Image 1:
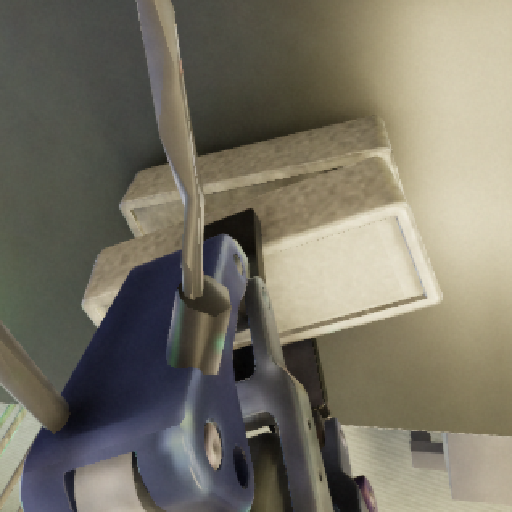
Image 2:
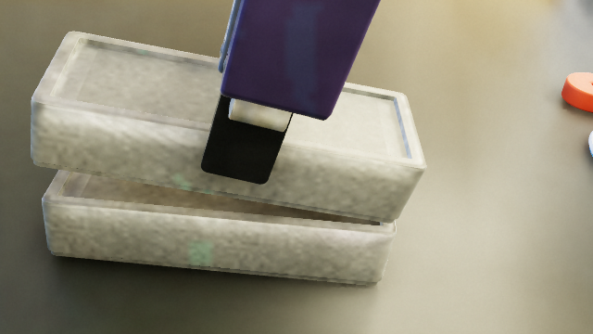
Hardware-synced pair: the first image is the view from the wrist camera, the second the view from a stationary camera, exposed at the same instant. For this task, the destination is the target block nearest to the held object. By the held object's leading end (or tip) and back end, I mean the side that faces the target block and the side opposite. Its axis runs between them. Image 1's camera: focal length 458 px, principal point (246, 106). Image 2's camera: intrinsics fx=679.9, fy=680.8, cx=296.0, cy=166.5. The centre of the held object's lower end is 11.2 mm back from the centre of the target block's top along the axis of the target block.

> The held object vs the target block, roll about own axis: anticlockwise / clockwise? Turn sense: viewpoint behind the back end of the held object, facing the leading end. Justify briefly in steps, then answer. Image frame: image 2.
Across its leading end, its midline runs from (51, 129) to (386, 185)
Matched to the target block, that would run from (54, 122) to (387, 191)
So it's rolled about 4° anticlockwise
Answer: Anticlockwise
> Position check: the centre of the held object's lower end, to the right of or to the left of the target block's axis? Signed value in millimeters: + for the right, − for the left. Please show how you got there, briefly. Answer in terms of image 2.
Leading end at (224, 158), target block at (227, 179)
Gap along the axis ≈ 11.2 mm
Pushed straight on, it lands at (223, 183)
Its miss has a component of 3.2 px to the left
Scale that way ≈ 2.67 px/mm
Offset = 3.2 / 2.67 = 1.2 mm
Answer: -1.2
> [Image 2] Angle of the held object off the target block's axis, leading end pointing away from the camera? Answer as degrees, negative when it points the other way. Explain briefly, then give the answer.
Leading end at (224, 158)
10 mm back along its center line: (229, 136)
If it were straight, that would be at (225, 134)
The difference has a component of 1.1 px nearer to the camera
At about 1.43 px/mm, that's 1.1 / 1.43 = 0.8 mm
Its back end leans asin(0.8 / 10) = 5° that way, so its leading end points further from the camera
Answer: 5
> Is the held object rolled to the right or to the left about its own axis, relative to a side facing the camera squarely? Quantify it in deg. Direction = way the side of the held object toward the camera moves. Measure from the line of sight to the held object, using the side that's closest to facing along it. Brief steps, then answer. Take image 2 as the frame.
Across its leading end, its midline runs from (51, 129) to (386, 185)
Square to the camera, that would run from (53, 123) to (387, 190)
So it's rolled about 3° to the right
Answer: Right, 3°
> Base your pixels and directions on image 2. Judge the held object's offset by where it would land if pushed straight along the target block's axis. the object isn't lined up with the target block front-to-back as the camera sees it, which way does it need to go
back, away from the camera
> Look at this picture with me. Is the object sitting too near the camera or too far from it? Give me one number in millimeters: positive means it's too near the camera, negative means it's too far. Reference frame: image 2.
+2.6 mm
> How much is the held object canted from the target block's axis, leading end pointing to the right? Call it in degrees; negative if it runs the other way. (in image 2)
-7
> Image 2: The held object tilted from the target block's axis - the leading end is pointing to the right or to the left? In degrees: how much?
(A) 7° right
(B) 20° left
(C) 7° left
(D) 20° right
C
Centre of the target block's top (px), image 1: (258, 223)
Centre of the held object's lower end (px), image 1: (253, 245)
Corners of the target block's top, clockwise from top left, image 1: (115, 203), (391, 144), (418, 246), (156, 283)
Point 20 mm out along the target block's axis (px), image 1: (249, 254)
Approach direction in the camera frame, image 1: [0.20, -0.39, 0.90]
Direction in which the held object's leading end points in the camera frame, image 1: [0.05, -0.41, 0.91]
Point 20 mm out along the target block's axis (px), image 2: (229, 134)
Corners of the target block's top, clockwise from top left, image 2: (79, 131), (387, 160), (398, 235), (37, 201)
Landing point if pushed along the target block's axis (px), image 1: (258, 228)
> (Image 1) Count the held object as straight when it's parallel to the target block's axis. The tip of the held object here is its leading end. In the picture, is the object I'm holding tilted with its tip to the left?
Yes
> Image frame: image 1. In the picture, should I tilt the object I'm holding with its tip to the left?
No
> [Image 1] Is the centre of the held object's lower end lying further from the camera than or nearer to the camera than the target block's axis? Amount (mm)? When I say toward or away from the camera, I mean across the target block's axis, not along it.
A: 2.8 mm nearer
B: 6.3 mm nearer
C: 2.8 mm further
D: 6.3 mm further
C
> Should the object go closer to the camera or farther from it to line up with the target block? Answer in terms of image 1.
Closer
